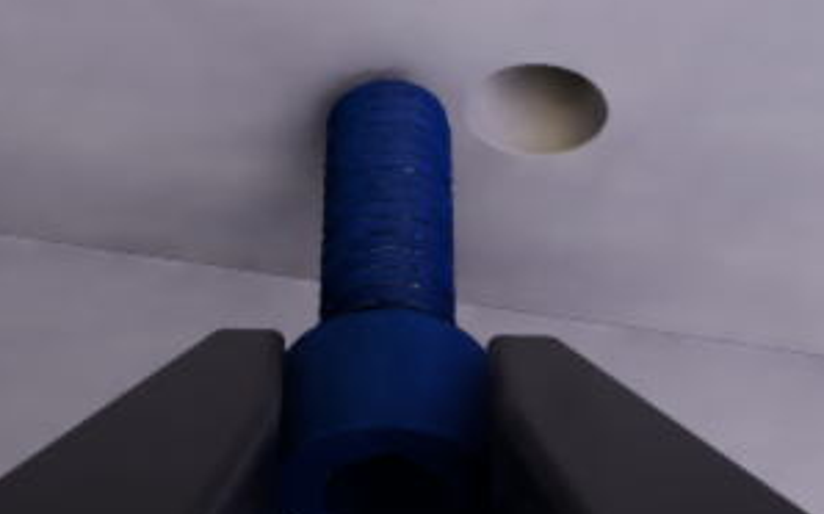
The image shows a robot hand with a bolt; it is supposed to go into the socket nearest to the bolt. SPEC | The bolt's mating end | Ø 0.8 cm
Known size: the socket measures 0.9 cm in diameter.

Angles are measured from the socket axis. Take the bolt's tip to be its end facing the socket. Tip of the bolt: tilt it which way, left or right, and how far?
4° to the right

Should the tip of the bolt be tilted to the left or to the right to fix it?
The tip should be tilted to the right.

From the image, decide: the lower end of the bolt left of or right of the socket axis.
Left

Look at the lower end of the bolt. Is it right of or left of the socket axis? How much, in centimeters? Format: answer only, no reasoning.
0.95 cm left
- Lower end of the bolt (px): [388, 124]
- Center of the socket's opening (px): [536, 112]
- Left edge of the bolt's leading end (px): [325, 123]
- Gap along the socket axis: 0.19 cm
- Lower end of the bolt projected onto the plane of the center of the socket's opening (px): [391, 101]
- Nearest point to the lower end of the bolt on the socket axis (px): [535, 134]
